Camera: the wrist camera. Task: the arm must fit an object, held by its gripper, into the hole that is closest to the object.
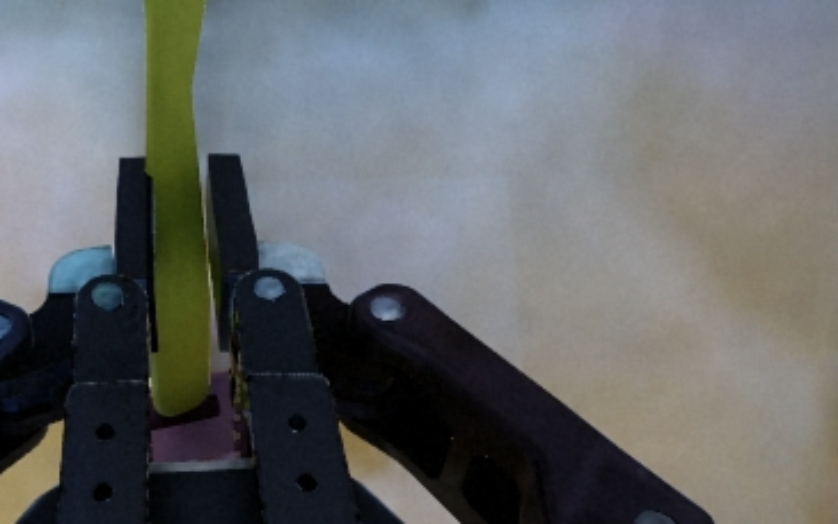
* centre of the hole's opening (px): [181, 412]
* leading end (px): [181, 410]
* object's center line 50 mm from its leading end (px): [175, 223]
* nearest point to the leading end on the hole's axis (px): [180, 410]
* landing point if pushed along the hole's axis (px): [182, 412]

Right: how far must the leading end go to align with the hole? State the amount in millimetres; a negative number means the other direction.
-0.2

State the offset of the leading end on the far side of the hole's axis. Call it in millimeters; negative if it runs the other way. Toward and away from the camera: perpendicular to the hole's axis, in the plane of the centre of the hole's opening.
-0.1

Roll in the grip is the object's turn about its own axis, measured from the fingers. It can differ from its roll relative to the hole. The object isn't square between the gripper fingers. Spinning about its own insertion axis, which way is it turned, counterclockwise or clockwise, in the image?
counterclockwise

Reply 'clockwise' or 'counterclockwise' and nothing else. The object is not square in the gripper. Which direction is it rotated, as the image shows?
counterclockwise

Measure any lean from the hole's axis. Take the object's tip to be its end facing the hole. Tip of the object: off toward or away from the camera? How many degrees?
Toward, 18°

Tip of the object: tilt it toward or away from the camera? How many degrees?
Away, 18°

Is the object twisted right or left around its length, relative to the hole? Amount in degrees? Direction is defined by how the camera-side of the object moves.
right, 20 degrees

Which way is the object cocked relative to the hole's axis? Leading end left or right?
left

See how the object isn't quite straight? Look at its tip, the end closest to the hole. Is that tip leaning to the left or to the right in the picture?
Left
